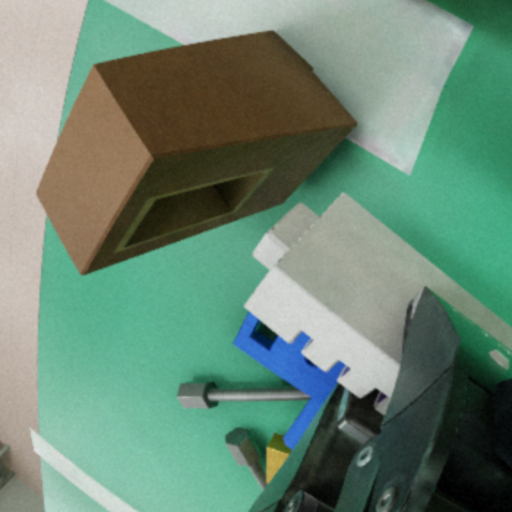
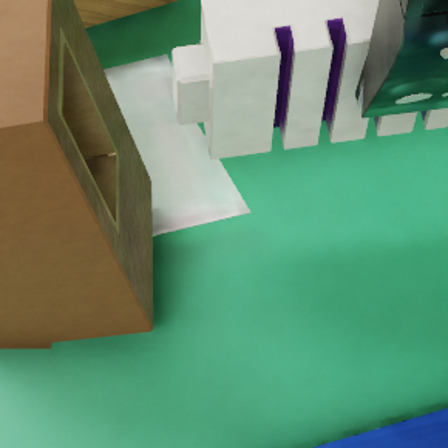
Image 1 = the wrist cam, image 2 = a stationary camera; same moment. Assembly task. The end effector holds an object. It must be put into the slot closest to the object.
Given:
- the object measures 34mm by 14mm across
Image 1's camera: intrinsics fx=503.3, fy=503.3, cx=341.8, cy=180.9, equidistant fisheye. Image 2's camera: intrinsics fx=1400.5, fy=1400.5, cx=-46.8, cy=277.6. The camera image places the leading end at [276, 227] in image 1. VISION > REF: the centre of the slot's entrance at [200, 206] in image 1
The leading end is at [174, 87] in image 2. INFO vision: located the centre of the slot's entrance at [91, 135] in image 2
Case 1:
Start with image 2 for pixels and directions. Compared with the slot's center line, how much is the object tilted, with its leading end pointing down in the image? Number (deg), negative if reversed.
-1

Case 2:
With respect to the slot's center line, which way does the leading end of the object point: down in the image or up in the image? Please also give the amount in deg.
1 degree up

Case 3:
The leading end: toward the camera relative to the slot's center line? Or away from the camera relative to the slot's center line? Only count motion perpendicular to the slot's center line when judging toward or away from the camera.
away

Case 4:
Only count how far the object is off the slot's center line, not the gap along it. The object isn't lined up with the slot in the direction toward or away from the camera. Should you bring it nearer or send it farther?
Nearer

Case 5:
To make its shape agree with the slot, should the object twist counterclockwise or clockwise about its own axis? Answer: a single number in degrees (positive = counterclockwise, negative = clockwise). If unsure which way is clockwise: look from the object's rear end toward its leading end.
-5

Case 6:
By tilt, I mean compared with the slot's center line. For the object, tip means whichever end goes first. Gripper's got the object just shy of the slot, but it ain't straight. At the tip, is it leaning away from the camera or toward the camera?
Toward

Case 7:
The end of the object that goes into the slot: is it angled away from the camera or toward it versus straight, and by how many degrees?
Toward the camera, 13°

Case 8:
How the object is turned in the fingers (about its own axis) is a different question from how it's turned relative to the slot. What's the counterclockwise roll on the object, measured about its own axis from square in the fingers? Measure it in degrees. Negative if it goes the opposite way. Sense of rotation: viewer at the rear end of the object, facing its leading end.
8

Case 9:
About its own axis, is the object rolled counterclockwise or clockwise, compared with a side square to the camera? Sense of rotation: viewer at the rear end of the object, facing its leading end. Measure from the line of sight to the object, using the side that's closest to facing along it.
clockwise
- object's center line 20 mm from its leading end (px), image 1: [349, 287]
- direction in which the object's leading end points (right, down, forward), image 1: [-0.78, -0.63, 0.06]
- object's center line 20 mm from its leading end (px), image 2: [282, 72]
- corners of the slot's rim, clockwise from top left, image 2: [64, 39], [116, 153], [115, 223], [62, 114]
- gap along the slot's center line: 15 mm
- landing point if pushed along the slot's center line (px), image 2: [97, 100]
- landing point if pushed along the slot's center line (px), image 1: [235, 173]
